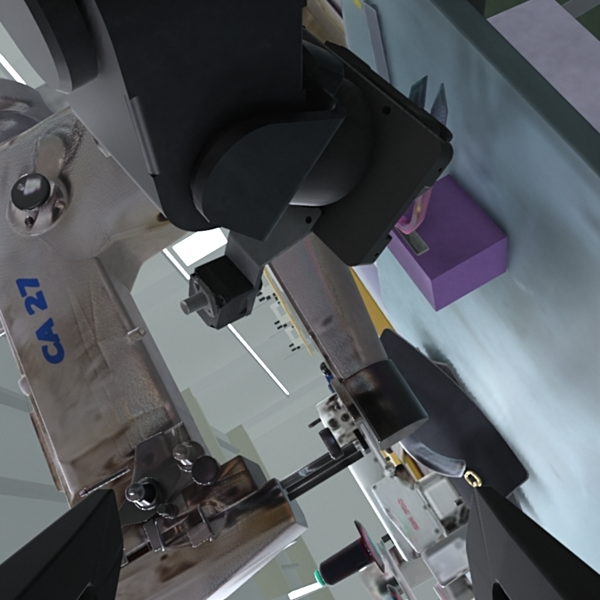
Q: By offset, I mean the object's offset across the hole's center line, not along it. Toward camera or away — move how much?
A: 3.4 mm away from the camera.
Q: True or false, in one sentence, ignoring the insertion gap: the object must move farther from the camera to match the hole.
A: True, it must move farther from the camera.
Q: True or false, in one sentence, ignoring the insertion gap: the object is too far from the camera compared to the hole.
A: False, it is not too far from the camera.
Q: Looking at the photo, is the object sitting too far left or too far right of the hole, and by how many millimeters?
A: Too far left, 4.4 mm
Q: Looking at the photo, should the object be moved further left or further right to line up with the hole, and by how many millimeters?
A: Further right, 4.4 mm
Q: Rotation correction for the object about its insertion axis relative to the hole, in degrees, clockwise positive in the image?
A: +13
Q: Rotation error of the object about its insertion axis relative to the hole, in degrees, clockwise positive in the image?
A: -13
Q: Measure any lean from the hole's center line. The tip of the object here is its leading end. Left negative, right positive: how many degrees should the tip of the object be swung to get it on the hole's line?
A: 16°
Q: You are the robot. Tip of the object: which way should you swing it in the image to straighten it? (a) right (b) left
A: a
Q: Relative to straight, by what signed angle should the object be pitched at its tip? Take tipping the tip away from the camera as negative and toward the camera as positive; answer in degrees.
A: -5°
